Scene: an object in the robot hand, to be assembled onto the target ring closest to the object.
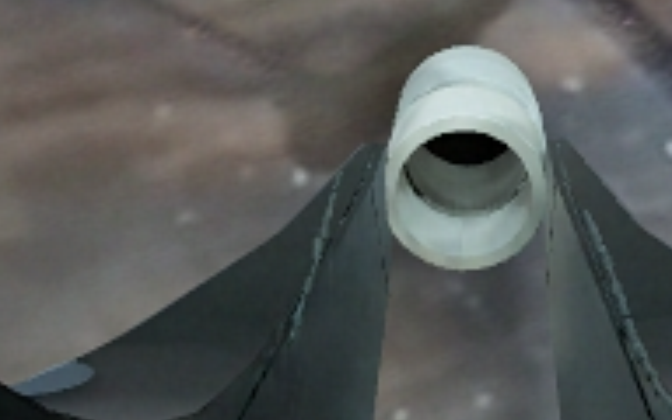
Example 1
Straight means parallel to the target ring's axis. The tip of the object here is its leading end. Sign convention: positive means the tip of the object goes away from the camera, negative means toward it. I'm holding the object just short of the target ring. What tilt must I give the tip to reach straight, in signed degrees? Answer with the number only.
4
